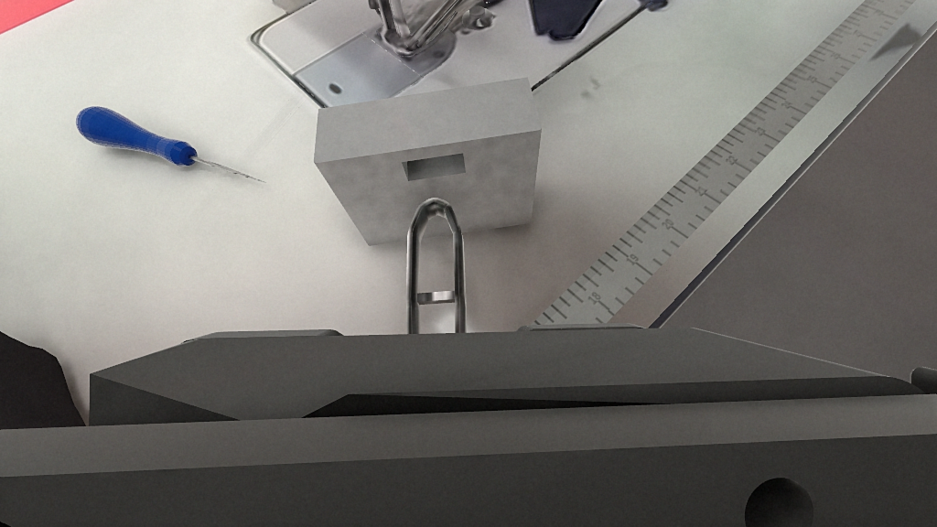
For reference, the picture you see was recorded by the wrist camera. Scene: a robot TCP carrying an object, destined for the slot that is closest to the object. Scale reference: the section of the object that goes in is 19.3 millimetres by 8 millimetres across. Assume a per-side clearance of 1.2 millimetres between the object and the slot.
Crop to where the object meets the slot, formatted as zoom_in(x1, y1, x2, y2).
zoom_in(280, 90, 550, 360)
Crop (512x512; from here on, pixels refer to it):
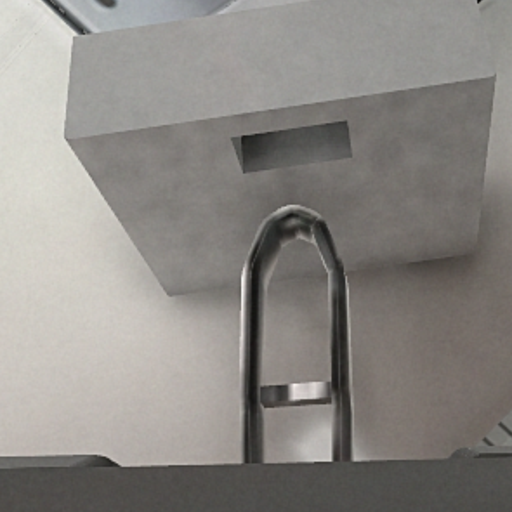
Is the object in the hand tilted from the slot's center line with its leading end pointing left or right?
right
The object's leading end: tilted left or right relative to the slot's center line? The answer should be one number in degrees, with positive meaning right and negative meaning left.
5
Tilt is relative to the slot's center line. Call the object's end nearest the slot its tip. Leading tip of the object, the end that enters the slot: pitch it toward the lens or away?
Away
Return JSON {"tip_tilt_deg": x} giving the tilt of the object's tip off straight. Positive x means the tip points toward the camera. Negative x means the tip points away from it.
{"tip_tilt_deg": 5}
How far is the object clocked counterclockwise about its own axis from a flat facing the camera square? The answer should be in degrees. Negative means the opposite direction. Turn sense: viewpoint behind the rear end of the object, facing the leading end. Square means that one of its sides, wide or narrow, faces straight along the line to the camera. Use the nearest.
10
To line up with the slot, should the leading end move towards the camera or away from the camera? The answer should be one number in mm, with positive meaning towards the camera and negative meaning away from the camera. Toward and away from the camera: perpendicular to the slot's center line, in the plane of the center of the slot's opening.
12.1
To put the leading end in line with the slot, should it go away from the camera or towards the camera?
towards
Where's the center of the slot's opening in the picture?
[293, 147]
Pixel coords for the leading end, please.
[296, 215]
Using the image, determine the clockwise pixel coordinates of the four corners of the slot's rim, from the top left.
[230, 137], [347, 120], [352, 157], [243, 173]
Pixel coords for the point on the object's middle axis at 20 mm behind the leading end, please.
[294, 306]
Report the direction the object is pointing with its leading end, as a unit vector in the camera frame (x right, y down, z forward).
[-0.02, -0.93, 0.38]
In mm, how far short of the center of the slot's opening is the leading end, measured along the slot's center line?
6.7 mm
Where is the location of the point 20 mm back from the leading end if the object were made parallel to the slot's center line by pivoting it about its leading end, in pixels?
[304, 302]
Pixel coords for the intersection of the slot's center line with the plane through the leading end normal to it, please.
[296, 175]
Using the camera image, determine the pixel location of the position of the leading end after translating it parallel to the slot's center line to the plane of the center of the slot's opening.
[293, 188]
